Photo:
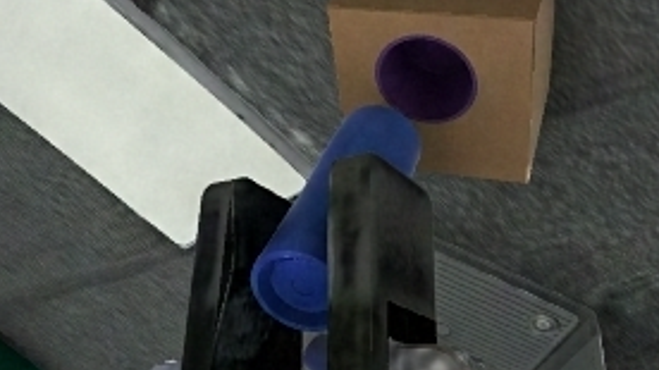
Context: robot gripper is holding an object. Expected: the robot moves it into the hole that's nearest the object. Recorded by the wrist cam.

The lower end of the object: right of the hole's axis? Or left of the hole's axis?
left
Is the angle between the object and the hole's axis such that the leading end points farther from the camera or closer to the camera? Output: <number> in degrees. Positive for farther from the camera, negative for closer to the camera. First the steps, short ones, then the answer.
If it were straight, the object would be seen about 42° from end-on
It's seen about 35° from end-on
Its rear end leans 42 - 35 = 7° closer to the camera, so its leading end points farther from the camera
Answer: 7
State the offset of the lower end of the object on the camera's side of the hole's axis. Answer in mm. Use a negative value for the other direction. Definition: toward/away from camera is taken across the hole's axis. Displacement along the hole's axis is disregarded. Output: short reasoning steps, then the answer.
Leading end at [380, 142], hole at [425, 80]
Gap along the axis ≈ 14.1 mm
Pushed straight in, it lands at [399, 101]
Its miss has a component of 29.3 px farther from the camera
Scale that way ≈ 3.88 px/mm
Offset = 29.3 / 3.88 = 7.6 mm
Answer: -7.6
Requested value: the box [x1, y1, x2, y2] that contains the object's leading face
[339, 105, 421, 178]
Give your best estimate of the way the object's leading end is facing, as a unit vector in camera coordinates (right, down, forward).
[0.26, -0.55, 0.80]
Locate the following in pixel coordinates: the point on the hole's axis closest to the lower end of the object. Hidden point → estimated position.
[407, 122]
